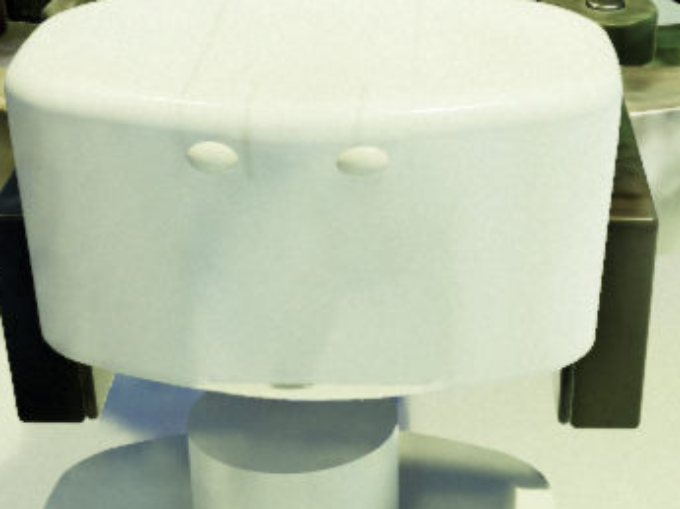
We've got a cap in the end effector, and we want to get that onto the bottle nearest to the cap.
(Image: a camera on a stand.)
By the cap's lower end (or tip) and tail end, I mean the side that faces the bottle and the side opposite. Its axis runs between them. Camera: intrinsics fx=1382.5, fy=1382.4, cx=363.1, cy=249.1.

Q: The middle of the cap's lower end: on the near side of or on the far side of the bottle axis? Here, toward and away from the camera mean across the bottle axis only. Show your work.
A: Lower end at x=320, y=299, bottle at x=292, y=413
Gap along the axis ≈ 9.1 mm
Pushed straight on, it lands at x=323, y=390
Its miss has a component of 21.5 px to the far side
Scale that way ≈ 6.15 px/mm
Offset = 21.5 / 6.15 = 3.5 mm
Answer: far side

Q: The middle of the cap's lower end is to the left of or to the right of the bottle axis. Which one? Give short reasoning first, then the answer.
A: Lower end at x=320, y=299, bottle at x=292, y=413
Gap along the axis ≈ 9.1 mm
Pushed straight on, it lands at x=323, y=390
Its miss has a component of 31.9 px right
Scale that way ≈ 11.57 px/mm
Offset = 31.9 / 11.57 = 2.8 mm
Answer: right

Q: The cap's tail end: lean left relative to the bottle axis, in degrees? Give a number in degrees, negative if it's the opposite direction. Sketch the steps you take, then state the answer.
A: Lower end at x=320, y=299
20 mm back along its center line: x=314, y=79
If it were straight, that would be at x=313, y=74
The difference has a component of 1.2 px right
At about 12.78 px/mm, that's 1.2 / 12.78 = 0.1 mm
Its tail end leans asin(0.1 / 20) = 0° that way
Answer: 0

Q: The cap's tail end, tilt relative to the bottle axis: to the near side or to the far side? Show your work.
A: If it were straight, the cap would be seen about 62° from end-on
It's seen about 59° from end-on
Its tail end leans 62 - 59 = 3° to the near side, so its lower end points to the far side
Answer: near side
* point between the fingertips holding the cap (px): x=321, y=339
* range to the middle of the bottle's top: 11.9 cm
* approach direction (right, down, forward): [0.01, 0.90, 0.43]
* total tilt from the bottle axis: 3 degrees
